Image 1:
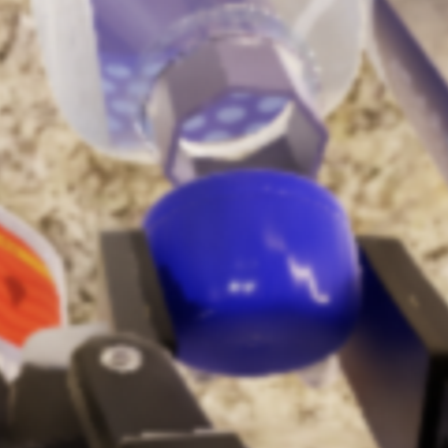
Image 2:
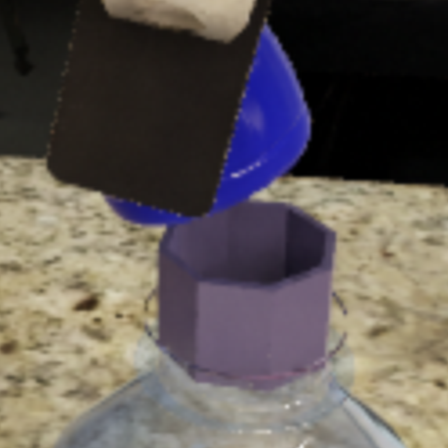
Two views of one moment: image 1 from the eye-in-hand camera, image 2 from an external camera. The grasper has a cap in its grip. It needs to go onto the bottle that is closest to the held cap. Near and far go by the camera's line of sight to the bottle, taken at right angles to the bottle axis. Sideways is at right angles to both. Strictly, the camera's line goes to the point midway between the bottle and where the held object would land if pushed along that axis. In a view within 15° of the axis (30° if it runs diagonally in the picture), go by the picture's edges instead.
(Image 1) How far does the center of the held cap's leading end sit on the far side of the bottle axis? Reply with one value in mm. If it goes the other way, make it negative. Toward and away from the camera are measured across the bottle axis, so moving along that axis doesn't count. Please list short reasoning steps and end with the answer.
Image 1: leading end at [240, 220], bottle at [245, 155]
Image 2: leading end at [212, 169], bottle at [247, 240]
Let g be the gap along the axis, d the offset away from image 1's camera, and s the offset to the right in image 1
s ≈ -3.8 mm
In image 1 it looks 9.2 mm out along the axis: 0.56 g + 0.83 d + 0.02 s = 9.2
In image 2 it looks 9.9 mm out along the axis: 0.86 g - 0.17 d - 0.48 s = 9.9
Solving: g = 10.2 mm, d = 4.3 mm
=> 4.3

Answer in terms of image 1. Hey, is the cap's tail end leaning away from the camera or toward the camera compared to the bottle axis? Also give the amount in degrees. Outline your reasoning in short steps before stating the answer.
Leading end at [240, 220]
20 mm back along its center line: [254, 341]
If it were straight, that would be at [266, 305]
The difference has a component of 39.9 px away from the camera
At about 5.43 px/mm, that's 39.9 / 5.43 = 7.3 mm
Its tail end leans asin(7.3 / 20) = 21° that way, so its leading end points toward the camera
=> away, 21°

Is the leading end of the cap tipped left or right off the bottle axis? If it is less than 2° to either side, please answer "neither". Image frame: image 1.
right

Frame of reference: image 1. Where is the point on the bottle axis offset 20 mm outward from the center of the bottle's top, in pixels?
[271, 230]

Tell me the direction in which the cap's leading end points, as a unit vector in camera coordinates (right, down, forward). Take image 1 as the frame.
[0.03, -0.81, 0.59]

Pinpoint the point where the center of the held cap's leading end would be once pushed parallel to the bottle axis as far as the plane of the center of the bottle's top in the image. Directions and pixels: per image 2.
[211, 231]

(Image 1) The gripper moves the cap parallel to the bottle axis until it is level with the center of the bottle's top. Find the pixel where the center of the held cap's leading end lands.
[229, 184]
